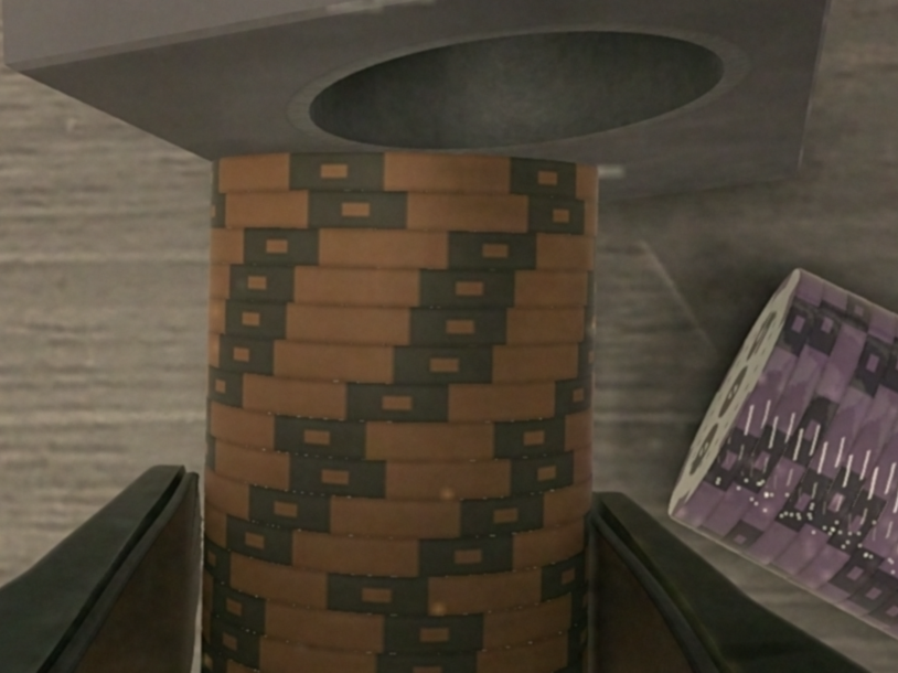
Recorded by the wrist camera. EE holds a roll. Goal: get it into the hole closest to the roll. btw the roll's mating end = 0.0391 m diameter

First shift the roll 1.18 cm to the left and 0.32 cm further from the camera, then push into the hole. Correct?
No. That move goes the wrong way. Tilt the roll's back end 6.3° to the right and 8.2° nearer to the camera, pivoting on its leading end. Move the roll 1.18 cm to the right and 0.32 cm further from the camera. Then push it straight in.
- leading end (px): [403, 167]
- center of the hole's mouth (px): [512, 99]
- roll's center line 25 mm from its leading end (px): [398, 412]
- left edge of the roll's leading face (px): [215, 163]
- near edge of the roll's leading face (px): [388, 151]
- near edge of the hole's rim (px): [518, 34]
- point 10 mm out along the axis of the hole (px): [521, 193]
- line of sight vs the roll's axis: 86.1°
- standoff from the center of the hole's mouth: 0.69 cm
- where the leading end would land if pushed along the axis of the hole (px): [398, 102]
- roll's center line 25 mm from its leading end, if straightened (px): [423, 413]
